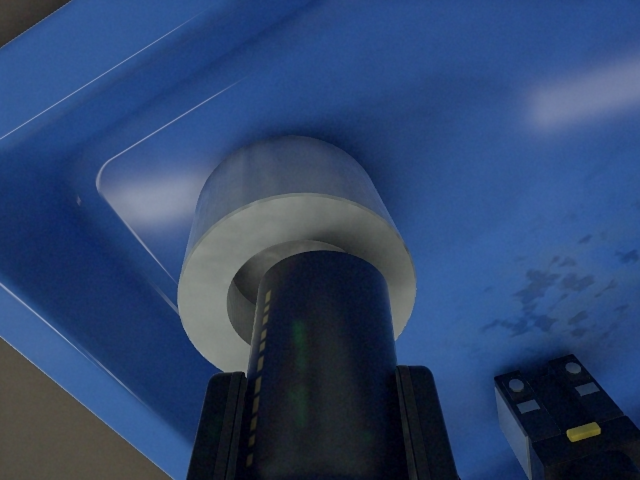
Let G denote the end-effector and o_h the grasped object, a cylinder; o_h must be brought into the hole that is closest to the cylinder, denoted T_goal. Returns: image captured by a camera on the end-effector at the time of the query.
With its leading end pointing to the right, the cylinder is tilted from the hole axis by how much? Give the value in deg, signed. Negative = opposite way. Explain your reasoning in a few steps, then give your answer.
Leading end at (323, 293)
30 mm back along its center line: (322, 413)
If it were straight, that would be at (343, 389)
The difference has a component of 24.6 px to the left
At about 5.37 px/mm, that's 24.6 / 5.37 = 4.6 mm
Its tail end leans asin(4.6 / 30) = 9° that way, so its leading end points to the right
Final answer: 9

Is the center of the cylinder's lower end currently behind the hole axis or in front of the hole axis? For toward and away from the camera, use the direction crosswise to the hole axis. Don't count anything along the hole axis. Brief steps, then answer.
Leading end at (323, 293), hole at (300, 303)
Gap along the axis ≈ 4.3 mm
Pushed straight in, it lands at (321, 283)
Its miss has a component of 16.1 px toward the viewer
Scale that way ≈ 3.32 px/mm
Offset = 16.1 / 3.32 = 4.8 mm
Final answer: In front

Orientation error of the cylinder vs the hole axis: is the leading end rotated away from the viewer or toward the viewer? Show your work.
Leading end at (323, 293)
30 mm back along its center line: (322, 413)
If it were straight, that would be at (343, 389)
The difference has a component of 24.2 px away from the viewer
At about 3.76 px/mm, that's 24.2 / 3.76 = 6.4 mm
Its tail end leans asin(6.4 / 30) = 12° that way, so its leading end points toward the viewer
Final answer: Toward
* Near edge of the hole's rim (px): (288, 241)
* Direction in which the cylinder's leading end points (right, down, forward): [0.01, -0.68, 0.73]
